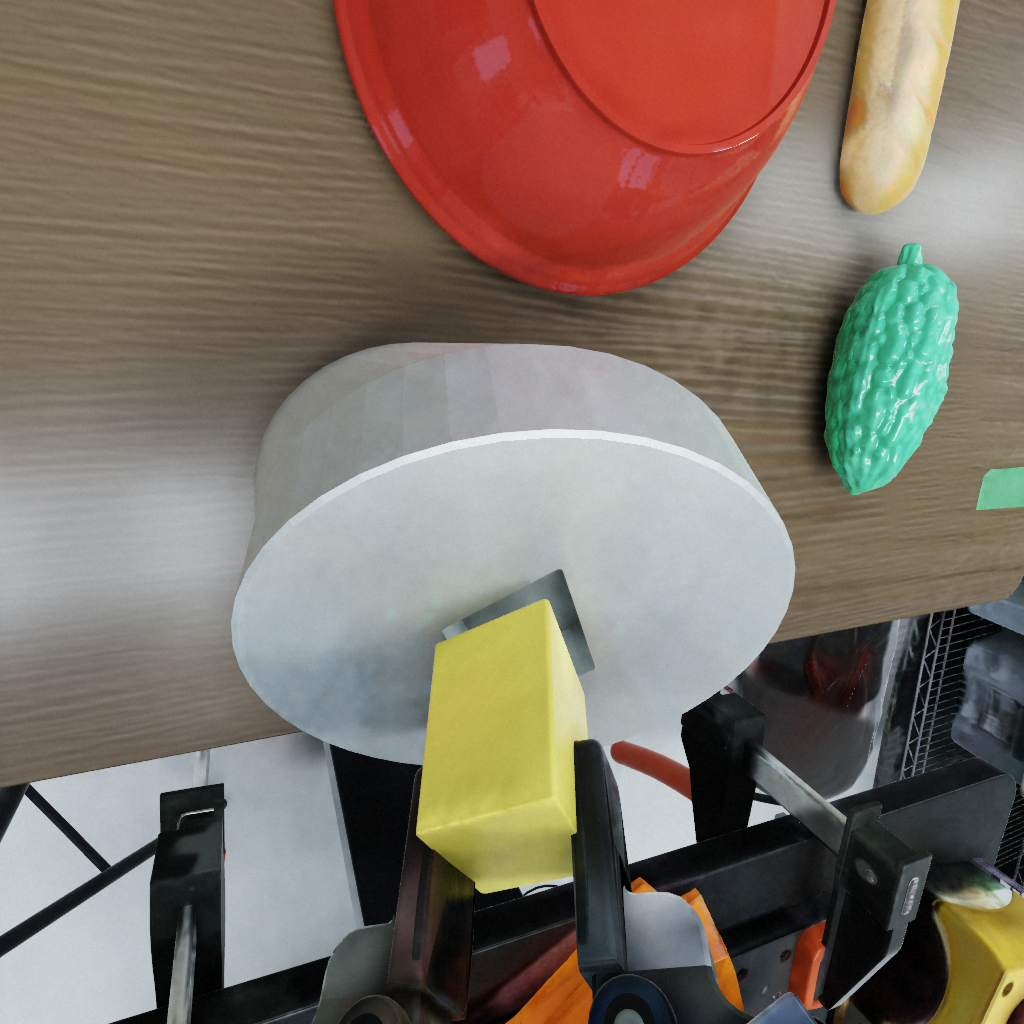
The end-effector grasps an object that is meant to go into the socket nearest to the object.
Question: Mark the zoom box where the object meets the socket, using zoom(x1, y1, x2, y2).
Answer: zoom(270, 510, 720, 960)
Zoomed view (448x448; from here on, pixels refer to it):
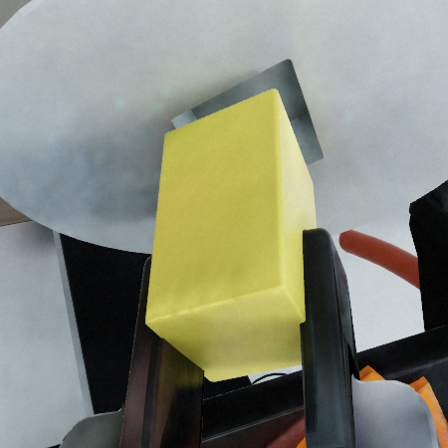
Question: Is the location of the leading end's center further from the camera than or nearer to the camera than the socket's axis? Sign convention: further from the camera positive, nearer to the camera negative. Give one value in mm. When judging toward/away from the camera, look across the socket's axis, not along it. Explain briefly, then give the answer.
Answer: Leading end at (242, 159), socket at (252, 139)
Gap along the axis ≈ 4.6 mm
Pushed straight in, it lands at (240, 141)
Its miss has a component of 0.1 px further from the camera
Scale that way ≈ 2.39 px/mm
Offset = 0.1 / 2.39 = 0.0 mm
Final answer: 0.0
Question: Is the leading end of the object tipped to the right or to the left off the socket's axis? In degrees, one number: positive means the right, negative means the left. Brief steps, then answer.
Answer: Leading end at (242, 159)
30 mm back along its center line: (243, 298)
If it were straight, that would be at (261, 296)
The difference has a component of 17.7 px to the left
At about 5.24 px/mm, that's 17.7 / 5.24 = 3.4 mm
Its back end leans asin(3.4 / 30) = 7° that way, so its leading end points to the right
Final answer: 7
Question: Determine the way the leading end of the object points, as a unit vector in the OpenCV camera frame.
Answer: [-0.01, -0.71, 0.71]
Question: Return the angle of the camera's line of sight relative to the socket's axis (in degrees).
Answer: 58
